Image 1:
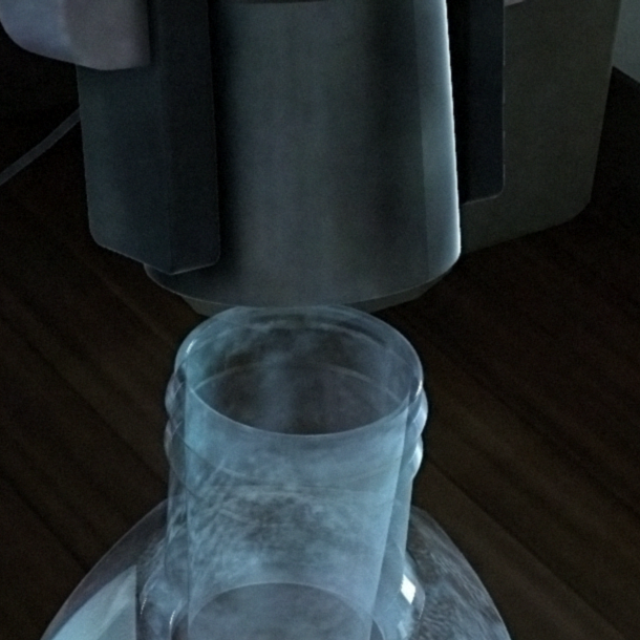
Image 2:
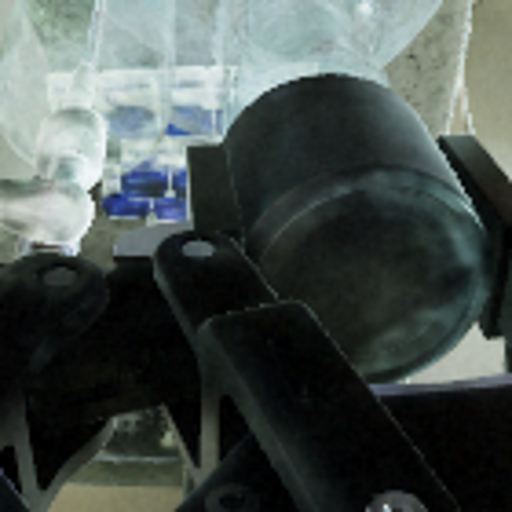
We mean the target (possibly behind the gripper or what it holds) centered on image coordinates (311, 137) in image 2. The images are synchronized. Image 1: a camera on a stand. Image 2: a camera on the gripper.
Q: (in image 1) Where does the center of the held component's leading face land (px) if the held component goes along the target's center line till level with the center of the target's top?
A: (295, 352)

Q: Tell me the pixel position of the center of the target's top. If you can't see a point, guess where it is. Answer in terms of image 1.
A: (300, 364)

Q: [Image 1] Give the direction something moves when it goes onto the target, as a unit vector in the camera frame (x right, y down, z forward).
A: [-0.09, 0.82, 0.56]

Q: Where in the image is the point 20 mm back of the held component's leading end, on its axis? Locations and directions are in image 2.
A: (344, 223)

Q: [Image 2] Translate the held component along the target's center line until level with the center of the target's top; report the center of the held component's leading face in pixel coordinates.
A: (317, 126)

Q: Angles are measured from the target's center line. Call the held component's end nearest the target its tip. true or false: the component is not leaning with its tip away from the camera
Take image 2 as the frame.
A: false

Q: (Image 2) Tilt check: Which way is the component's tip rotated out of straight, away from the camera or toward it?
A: The tip is rotated 15° away from the camera.

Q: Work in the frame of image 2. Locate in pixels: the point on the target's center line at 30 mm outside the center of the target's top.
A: (325, 239)

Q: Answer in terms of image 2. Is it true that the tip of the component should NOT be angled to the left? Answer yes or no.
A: yes

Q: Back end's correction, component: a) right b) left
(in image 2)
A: b

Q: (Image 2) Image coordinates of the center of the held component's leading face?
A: (325, 175)

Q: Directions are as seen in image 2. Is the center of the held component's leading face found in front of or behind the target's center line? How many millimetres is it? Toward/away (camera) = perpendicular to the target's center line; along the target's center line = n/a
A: in front, 2.6 mm

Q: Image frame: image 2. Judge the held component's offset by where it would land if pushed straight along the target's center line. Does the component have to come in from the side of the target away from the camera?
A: No

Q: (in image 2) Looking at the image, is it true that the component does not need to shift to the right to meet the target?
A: Yes

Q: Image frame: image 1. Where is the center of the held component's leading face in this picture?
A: (302, 258)

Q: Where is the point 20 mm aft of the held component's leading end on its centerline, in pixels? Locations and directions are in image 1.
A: (295, 115)

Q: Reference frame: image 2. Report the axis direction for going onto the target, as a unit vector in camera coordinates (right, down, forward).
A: [0.06, -0.61, 0.79]

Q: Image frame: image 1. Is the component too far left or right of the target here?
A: left

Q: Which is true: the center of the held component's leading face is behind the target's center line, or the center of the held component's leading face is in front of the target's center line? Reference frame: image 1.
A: behind

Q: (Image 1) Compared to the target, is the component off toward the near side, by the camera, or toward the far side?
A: Toward the far side, 3.0 mm.

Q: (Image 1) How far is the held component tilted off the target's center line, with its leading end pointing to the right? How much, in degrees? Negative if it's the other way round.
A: 7

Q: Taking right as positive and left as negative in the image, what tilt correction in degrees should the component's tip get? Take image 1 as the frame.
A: -7°

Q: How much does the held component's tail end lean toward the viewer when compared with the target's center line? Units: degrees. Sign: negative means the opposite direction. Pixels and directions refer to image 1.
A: -15

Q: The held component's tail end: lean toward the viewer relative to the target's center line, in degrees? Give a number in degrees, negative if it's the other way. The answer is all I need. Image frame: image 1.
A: -15
